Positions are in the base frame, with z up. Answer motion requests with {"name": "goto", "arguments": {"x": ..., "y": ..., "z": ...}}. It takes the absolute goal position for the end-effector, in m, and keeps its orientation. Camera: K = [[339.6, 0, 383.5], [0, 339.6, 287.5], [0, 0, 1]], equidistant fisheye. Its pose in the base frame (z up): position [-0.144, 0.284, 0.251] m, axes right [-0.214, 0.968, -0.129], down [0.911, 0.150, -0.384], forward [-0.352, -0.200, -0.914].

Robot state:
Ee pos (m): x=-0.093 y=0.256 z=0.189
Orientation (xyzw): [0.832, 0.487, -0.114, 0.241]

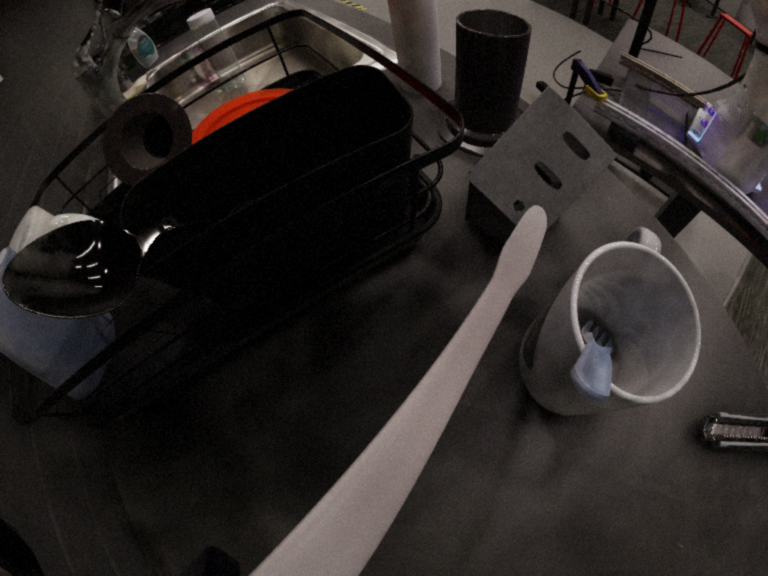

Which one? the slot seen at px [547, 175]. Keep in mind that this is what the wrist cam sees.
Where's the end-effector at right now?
x=-0.093 y=0.256 z=0.189
